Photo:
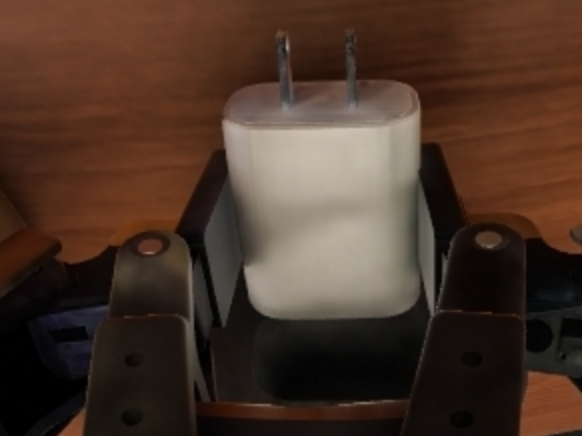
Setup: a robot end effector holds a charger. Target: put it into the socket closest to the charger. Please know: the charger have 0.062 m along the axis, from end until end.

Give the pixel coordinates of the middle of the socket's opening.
(349, 349)
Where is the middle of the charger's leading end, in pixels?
(334, 286)
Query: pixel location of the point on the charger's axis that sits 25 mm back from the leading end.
(327, 196)
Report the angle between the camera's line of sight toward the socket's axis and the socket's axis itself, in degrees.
37
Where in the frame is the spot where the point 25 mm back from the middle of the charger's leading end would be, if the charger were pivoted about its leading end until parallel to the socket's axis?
(327, 205)
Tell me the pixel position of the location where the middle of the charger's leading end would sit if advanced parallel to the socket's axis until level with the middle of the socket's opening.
(335, 296)
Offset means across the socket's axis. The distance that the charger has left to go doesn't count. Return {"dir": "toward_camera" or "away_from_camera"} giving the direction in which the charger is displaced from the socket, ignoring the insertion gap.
{"dir": "away_from_camera"}
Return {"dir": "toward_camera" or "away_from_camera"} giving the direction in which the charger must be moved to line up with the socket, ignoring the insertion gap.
{"dir": "toward_camera"}
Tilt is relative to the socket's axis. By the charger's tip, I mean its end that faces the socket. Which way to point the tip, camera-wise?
Away from the camera.
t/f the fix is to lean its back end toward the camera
true
